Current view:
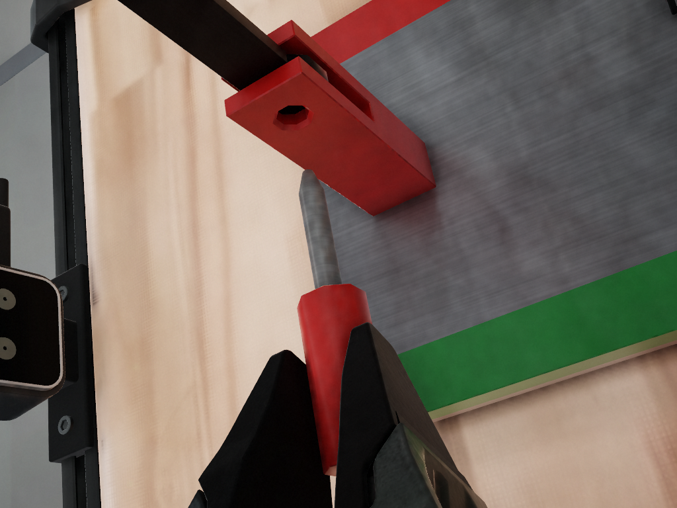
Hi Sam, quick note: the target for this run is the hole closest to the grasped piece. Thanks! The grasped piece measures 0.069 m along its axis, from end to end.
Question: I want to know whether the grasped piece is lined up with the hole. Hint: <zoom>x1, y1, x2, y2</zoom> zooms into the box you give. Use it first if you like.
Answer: <zoom>150, 50, 410, 310</zoom>
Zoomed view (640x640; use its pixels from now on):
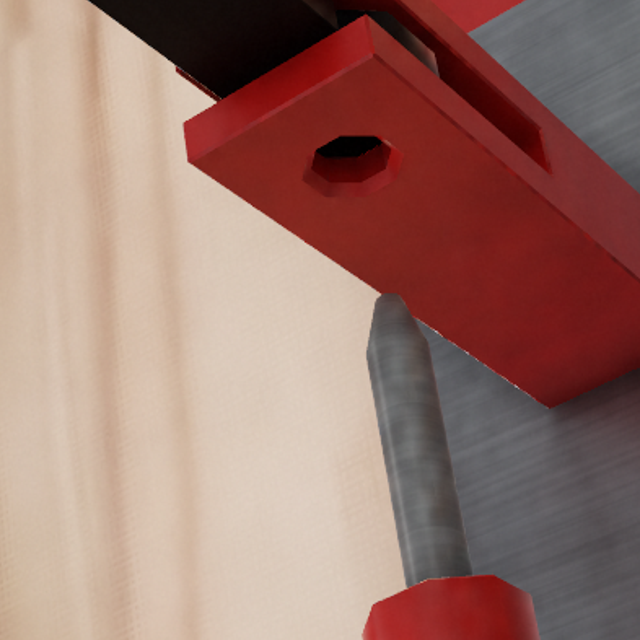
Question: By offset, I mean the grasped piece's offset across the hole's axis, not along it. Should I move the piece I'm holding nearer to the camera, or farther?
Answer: I should move it nearer.
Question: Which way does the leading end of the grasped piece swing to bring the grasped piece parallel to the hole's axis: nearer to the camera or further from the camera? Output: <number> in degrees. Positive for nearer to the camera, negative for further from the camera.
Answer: 1
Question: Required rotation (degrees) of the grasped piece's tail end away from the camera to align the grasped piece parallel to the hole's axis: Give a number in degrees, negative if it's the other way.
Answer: 1
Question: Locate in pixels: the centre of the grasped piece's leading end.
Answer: x=387, y=298
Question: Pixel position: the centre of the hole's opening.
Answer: x=352, y=166
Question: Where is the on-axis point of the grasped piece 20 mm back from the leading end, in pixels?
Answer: x=421, y=481
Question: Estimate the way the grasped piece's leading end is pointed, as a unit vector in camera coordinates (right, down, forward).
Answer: [-0.17, -0.87, 0.46]
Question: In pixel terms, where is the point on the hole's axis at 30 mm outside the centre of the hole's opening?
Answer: x=400, y=432
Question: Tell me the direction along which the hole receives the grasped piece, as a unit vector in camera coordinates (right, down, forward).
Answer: [-0.17, -0.88, 0.45]
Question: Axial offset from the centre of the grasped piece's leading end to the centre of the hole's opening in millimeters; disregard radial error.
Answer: 14.6 mm
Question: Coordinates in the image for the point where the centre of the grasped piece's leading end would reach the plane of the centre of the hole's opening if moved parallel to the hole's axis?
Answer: x=365, y=174
